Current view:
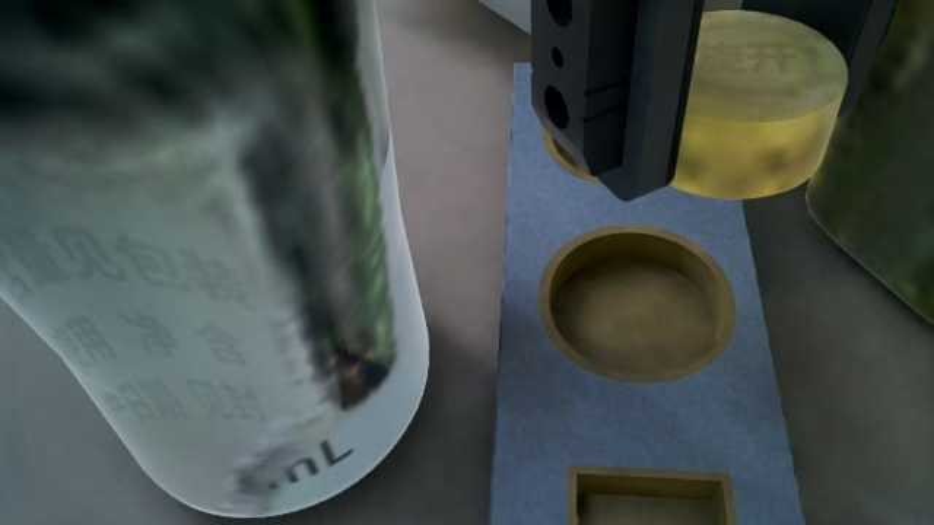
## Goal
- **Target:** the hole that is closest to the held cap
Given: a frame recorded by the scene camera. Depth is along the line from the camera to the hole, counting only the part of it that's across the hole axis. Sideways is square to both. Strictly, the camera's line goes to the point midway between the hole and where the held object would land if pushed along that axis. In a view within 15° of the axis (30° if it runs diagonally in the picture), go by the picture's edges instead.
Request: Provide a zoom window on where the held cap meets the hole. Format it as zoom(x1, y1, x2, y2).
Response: zoom(434, 0, 934, 500)
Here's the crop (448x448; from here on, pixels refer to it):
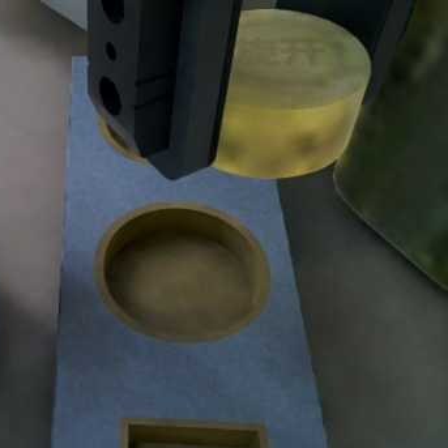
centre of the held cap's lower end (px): (258, 124)
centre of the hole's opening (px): (181, 267)
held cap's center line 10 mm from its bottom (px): (269, 77)
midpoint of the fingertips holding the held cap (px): (245, 85)
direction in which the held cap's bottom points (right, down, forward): [0.07, 0.67, 0.74]
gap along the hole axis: 35 mm
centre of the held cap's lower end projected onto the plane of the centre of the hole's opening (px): (222, 244)

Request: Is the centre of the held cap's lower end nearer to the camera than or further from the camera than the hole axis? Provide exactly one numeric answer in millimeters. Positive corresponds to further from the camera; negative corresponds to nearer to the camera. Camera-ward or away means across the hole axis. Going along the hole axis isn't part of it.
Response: 9

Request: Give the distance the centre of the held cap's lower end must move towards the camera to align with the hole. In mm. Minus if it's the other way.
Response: 9

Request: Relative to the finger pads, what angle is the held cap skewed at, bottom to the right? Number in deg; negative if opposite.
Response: 1

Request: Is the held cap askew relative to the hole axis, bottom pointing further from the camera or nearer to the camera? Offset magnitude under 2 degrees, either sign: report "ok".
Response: nearer

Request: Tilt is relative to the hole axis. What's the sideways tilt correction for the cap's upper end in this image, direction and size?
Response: Right, 3°

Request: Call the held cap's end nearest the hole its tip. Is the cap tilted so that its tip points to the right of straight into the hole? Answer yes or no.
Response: yes
